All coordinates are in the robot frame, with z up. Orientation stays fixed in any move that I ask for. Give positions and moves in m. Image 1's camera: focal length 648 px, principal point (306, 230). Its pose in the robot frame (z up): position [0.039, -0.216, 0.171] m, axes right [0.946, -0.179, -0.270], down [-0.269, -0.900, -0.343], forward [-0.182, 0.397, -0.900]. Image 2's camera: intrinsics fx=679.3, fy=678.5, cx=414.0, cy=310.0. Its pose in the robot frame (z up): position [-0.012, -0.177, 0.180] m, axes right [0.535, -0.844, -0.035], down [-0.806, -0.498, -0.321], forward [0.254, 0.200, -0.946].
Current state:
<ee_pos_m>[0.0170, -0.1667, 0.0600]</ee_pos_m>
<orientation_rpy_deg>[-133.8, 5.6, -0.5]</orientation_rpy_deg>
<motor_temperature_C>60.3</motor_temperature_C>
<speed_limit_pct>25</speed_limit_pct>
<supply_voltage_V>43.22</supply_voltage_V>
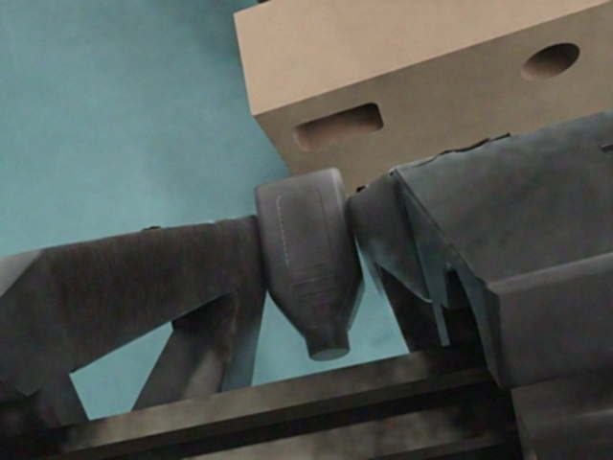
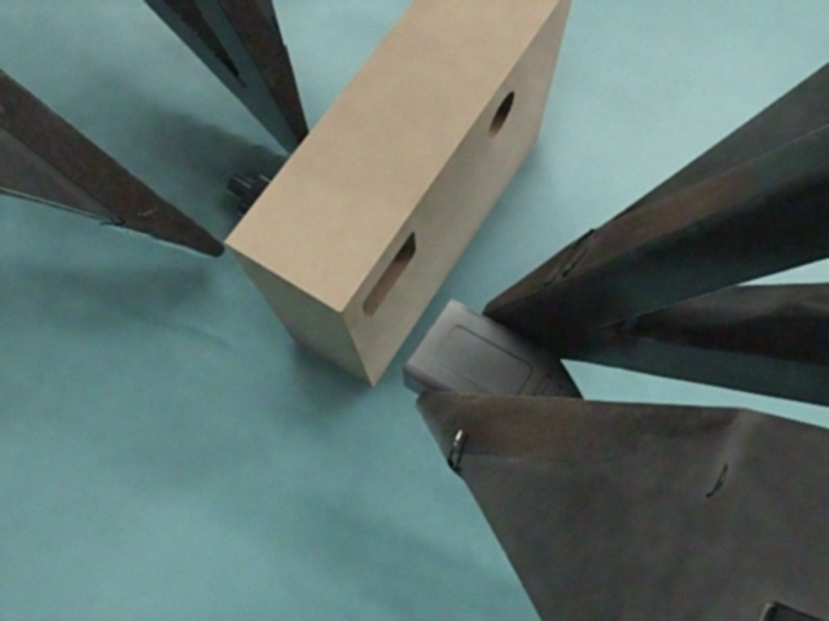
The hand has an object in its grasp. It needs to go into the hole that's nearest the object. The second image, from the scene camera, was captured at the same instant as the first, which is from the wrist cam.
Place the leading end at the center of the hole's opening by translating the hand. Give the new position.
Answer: [0.0265, -0.1520, 0.0528]
